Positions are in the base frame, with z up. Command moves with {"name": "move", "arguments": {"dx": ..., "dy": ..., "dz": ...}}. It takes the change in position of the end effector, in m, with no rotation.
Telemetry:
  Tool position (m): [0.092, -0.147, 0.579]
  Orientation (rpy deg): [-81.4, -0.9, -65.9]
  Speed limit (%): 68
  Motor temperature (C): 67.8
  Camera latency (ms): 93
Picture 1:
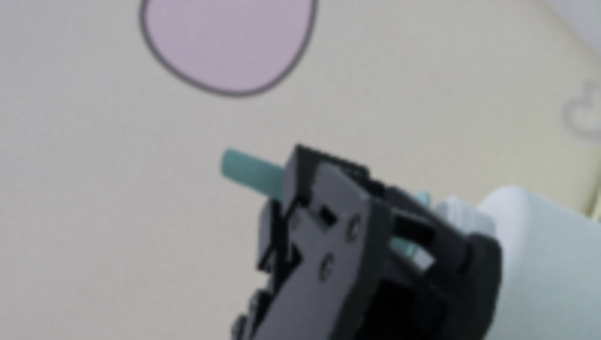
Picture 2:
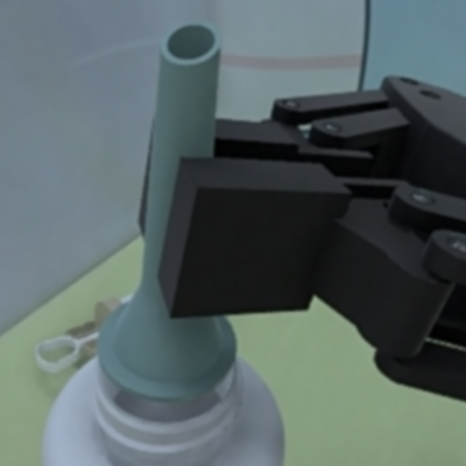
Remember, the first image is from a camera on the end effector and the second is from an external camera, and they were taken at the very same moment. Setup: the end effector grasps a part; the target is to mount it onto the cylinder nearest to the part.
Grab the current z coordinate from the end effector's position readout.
0.579
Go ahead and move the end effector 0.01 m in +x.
{"name": "move", "arguments": {"dx": 0.010, "dy": 0.000, "dz": 0.000}}
